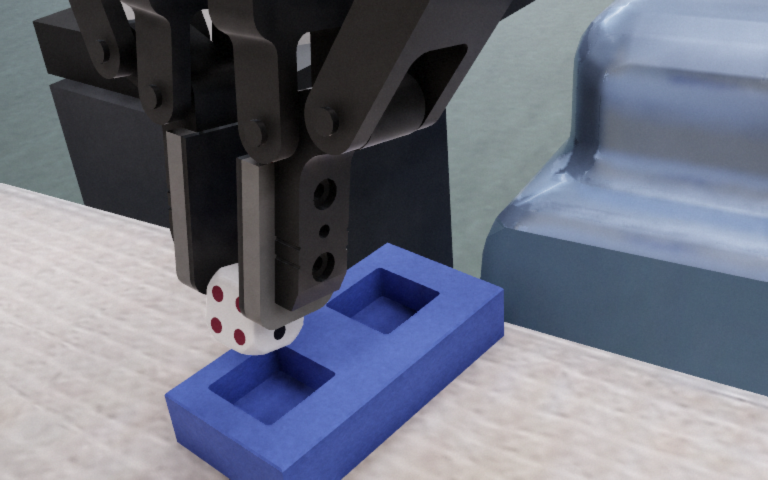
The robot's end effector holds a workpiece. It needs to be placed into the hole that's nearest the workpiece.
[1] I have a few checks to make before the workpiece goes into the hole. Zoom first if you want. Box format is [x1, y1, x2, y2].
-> [170, 220, 430, 480]
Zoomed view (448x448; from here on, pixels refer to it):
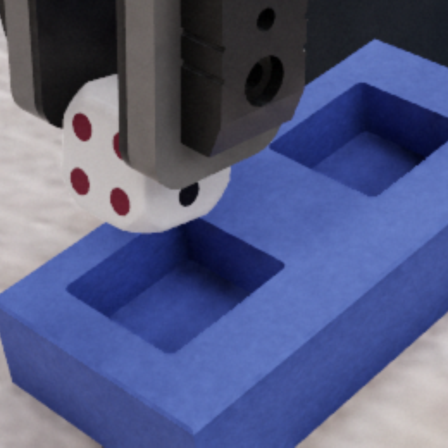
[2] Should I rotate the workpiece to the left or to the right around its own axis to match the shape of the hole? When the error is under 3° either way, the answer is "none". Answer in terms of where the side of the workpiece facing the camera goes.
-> none
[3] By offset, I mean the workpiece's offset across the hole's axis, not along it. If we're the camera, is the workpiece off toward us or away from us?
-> away from us
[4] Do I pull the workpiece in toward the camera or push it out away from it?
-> Pull it in toward the camera, 2.6 mm.
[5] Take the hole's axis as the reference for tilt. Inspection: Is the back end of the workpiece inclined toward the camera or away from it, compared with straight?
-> The back end is inclined 10° away from the camera.
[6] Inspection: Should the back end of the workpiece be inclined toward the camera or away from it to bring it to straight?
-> The back end should be inclined 10° toward the camera.
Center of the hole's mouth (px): (175, 277)
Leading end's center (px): (144, 203)
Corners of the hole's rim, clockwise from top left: (61, 289), (179, 206), (288, 264), (170, 356)
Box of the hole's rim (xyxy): [61, 206, 288, 356]
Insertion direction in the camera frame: [0.08, 0.85, 0.53]
